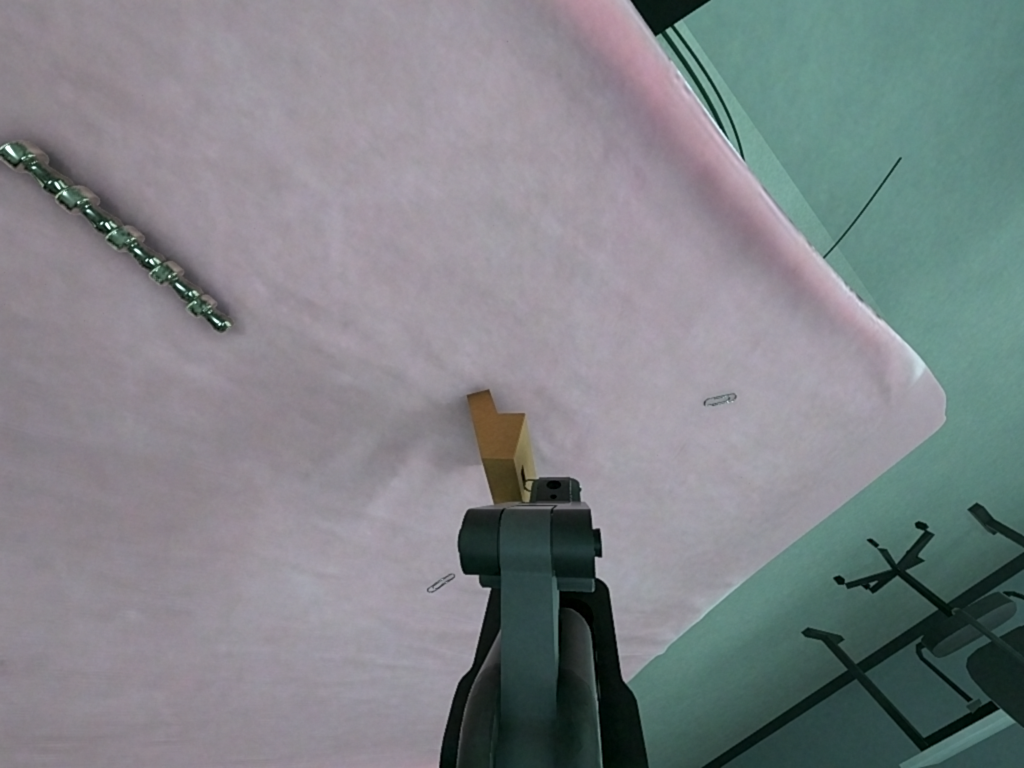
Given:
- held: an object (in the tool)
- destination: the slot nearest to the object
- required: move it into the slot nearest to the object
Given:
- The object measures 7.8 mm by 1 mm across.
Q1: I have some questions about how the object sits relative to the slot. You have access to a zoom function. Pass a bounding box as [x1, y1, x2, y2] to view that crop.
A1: [470, 440, 570, 540]
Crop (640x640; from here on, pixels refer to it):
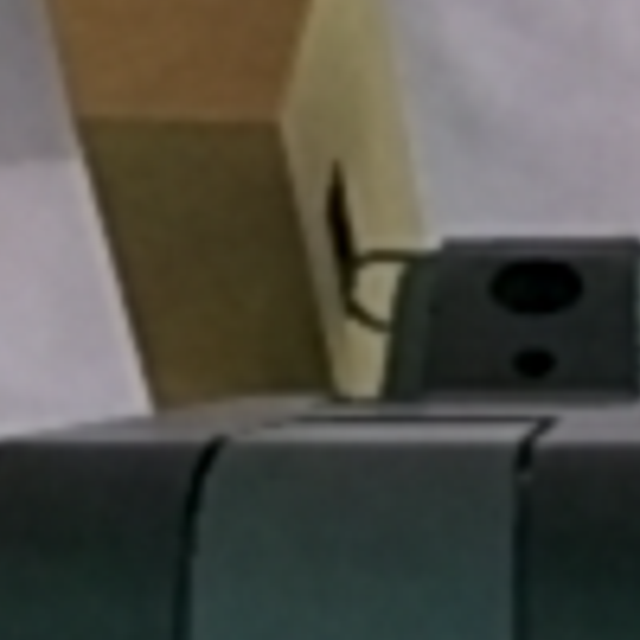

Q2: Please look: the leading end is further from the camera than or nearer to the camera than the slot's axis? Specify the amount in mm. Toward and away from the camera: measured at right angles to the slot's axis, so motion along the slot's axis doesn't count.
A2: Unclear from this view: probably between 14 mm nearer and 4 mm nearer. I'd look again from closer, or from another side.

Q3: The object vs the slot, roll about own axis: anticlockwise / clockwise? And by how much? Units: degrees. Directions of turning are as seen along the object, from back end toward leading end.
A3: Can't tell exactly from this view: probably between 32° clockwise and 3° clockwise. I'd look again from closer, or from another side.

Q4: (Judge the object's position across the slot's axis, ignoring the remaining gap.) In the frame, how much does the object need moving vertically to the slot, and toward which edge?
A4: 4 mm, toward the top edge

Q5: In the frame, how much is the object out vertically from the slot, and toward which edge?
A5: 4 mm, toward the bottom edge
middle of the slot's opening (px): (342, 239)
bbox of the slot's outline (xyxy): [323, 150, 360, 327]
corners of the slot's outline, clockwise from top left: (337, 150), (360, 267), (347, 327), (323, 209)
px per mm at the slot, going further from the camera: 2.7
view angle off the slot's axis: 78°
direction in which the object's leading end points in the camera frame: [-0.97, 0.03, 0.25]
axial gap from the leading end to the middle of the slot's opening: 1 mm
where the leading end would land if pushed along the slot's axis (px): (325, 289)
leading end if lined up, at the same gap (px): (356, 240)
